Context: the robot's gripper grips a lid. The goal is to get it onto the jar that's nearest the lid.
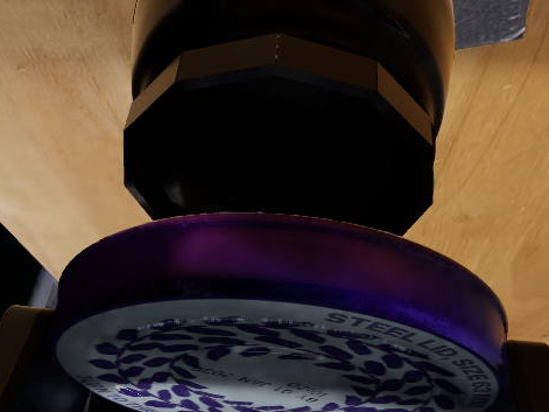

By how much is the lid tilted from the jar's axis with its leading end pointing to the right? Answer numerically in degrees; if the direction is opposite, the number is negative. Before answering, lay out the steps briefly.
Leading end at (277, 336)
10 mm back along its center line: (271, 398)
If it were straight, that would be at (272, 398)
The difference has a component of 0.4 px to the left
At about 6.66 px/mm, that's 0.4 / 6.66 = 0.1 mm
Its rear end leans asin(0.1 / 10) = 1° that way, so its leading end points to the right
Answer: 1

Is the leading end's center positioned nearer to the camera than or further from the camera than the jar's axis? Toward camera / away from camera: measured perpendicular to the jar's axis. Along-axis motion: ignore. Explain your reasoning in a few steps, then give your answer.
Leading end at (277, 336), jar at (275, 194)
Gap along the axis ≈ 31.2 mm
Pushed straight on, it lands at (290, 181)
Its miss has a component of 14.8 px nearer to the camera
Scale that way ≈ 3.25 px/mm
Offset = 14.8 / 3.25 = 4.6 mm
Answer: Nearer

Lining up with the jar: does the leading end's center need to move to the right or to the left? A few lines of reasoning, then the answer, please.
Leading end at (277, 336), jar at (275, 194)
Gap along the axis ≈ 31.2 mm
Pushed straight on, it lands at (290, 181)
Its miss has a component of 13.0 px to the right
Scale that way ≈ 5.2 px/mm
Offset = 13.0 / 5.2 = 2.5 mm
Answer: Left

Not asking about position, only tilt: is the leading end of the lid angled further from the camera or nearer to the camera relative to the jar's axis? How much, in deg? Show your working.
Leading end at (277, 336)
10 mm back along its center line: (271, 398)
If it were straight, that would be at (272, 398)
The difference has a component of 0.4 px nearer to the camera
At about 1.69 px/mm, that's 0.4 / 1.69 = 0.2 mm
Its rear end leans asin(0.2 / 10) = 1° that way, so its leading end points further from the camera
Answer: Further, 1°

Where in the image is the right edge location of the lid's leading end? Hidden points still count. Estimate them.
(487, 357)

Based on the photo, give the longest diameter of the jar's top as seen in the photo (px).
317 px

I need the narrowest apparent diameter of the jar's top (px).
199 px

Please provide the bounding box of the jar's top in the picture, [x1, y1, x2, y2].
[121, 66, 434, 269]

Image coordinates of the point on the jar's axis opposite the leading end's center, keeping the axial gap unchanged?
(261, 345)

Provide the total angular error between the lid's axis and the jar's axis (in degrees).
1°
